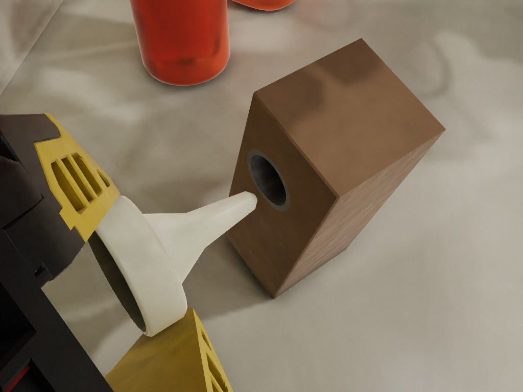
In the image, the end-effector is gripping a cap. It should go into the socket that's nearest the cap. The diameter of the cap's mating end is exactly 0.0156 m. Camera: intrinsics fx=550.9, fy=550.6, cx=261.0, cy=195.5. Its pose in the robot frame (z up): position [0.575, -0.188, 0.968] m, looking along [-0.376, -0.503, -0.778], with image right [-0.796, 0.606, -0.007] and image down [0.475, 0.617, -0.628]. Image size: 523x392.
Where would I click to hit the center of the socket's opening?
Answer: [267, 180]

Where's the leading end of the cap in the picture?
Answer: [254, 197]

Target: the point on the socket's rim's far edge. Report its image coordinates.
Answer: [258, 186]

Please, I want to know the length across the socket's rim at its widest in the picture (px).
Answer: 58 px

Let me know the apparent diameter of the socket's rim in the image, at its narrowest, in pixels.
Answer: 23 px

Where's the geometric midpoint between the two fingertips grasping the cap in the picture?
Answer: [138, 258]

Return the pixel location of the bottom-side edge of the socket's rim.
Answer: [282, 205]

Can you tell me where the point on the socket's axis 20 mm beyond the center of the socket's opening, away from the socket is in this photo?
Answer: [217, 210]

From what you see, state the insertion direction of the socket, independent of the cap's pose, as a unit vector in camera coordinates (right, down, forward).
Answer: [0.80, -0.47, 0.38]

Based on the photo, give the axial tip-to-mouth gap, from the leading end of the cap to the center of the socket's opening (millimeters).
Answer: 8.3 mm

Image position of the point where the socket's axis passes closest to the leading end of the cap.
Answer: [247, 192]

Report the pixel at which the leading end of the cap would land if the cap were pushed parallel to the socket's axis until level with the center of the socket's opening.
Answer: [275, 185]

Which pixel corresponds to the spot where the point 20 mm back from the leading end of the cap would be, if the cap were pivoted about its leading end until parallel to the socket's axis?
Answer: [201, 228]

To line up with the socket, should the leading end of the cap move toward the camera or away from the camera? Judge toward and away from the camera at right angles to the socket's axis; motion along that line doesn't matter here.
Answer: away

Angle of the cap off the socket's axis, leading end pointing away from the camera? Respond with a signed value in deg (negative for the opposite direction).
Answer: 1

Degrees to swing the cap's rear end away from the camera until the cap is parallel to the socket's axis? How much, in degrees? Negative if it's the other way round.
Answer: 1

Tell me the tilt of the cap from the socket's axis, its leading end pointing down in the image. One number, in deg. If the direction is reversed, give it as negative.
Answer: 1

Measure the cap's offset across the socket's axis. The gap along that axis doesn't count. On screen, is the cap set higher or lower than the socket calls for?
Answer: lower

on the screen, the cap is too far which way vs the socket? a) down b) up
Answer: a

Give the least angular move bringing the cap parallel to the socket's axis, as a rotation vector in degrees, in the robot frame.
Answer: [0, 2, 0]

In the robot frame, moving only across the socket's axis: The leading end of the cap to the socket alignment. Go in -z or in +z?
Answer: -z

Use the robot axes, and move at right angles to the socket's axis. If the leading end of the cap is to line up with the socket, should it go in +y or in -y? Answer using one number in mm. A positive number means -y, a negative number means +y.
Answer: 3.7

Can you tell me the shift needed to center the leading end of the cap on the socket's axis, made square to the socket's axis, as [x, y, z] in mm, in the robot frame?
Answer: [0.0, -3.7, -1.1]
